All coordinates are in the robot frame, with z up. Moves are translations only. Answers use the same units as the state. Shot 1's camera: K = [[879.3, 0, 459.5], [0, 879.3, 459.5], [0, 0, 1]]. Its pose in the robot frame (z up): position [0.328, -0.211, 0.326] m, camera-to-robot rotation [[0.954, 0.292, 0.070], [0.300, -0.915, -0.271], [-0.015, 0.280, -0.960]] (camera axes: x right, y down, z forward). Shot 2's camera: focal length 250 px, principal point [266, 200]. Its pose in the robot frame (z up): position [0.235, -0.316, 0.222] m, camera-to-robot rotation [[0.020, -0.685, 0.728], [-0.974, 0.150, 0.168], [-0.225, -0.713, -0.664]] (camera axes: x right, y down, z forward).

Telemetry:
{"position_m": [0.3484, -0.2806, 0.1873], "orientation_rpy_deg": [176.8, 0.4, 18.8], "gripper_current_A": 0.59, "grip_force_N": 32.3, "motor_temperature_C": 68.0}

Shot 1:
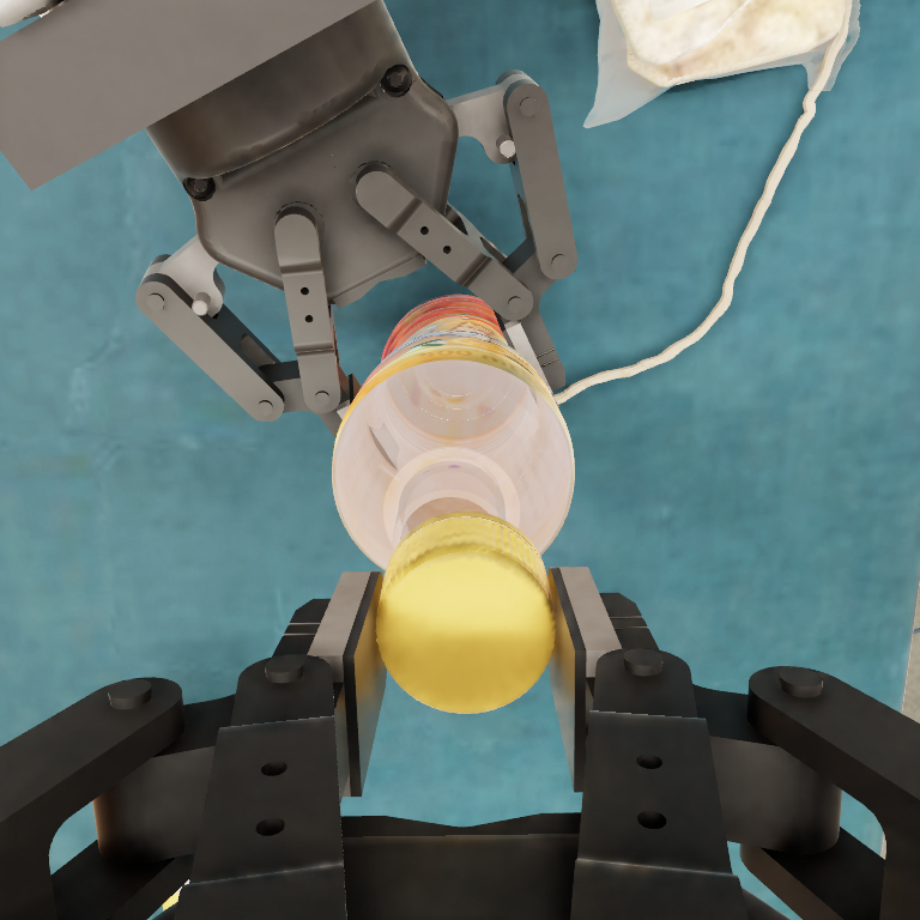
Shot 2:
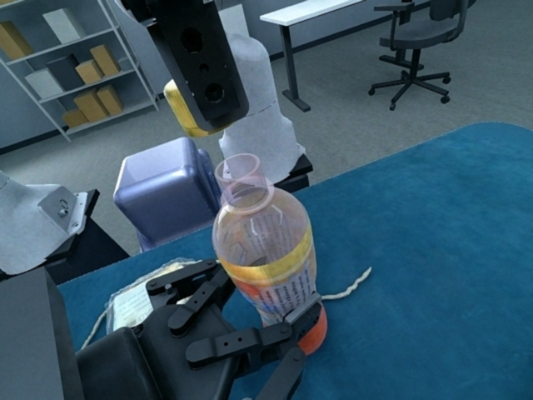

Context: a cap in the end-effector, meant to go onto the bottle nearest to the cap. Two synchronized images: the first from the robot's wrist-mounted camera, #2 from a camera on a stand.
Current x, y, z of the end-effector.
[0.3484, -0.2806, 0.1873]
